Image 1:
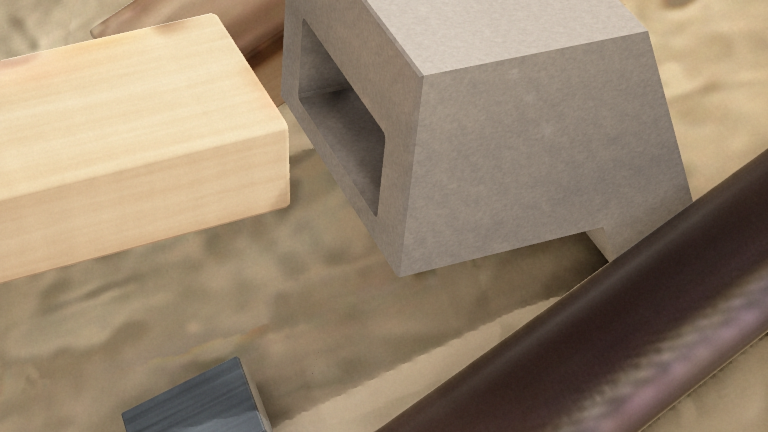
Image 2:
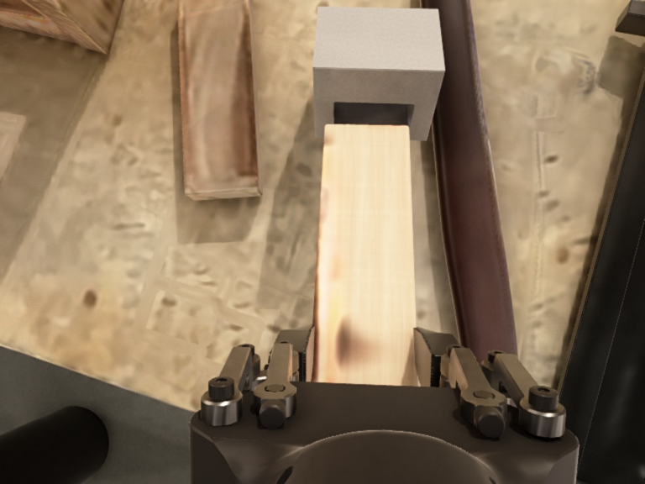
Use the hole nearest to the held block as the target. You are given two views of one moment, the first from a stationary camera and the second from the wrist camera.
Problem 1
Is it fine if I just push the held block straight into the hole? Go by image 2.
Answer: No. Swing the held block's tail end 3.2° toward the camera, pivoting on its leading end. Shift the held block 0.0038 m right and 0.0045 m away from the camera. Then guide it straight in.

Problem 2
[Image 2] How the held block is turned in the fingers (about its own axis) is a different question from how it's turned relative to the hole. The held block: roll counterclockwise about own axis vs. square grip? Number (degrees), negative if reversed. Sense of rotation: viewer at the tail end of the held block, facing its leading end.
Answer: 0.0
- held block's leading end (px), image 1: [253, 106]
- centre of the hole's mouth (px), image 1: [339, 115]
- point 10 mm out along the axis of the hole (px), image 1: [298, 123]
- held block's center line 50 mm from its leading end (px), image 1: [36, 159]
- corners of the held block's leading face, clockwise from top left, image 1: [216, 9], [290, 124], [292, 208], [220, 91]
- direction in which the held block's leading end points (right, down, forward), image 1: [0.91, -0.25, 0.32]
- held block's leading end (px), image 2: [365, 137]
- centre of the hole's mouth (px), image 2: [372, 117]
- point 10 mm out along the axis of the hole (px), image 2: [372, 130]
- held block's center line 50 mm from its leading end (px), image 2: [364, 211]
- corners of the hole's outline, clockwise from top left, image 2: [333, 101], [415, 104], [408, 132], [332, 130]
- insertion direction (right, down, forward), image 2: [0.05, -0.87, 0.50]
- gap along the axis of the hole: 0.0197 m
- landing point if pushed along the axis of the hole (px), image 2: [366, 112]
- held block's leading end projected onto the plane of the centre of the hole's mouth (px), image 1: [333, 90]

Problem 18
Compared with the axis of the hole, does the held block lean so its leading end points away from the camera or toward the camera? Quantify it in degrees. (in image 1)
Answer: toward, 2.2°
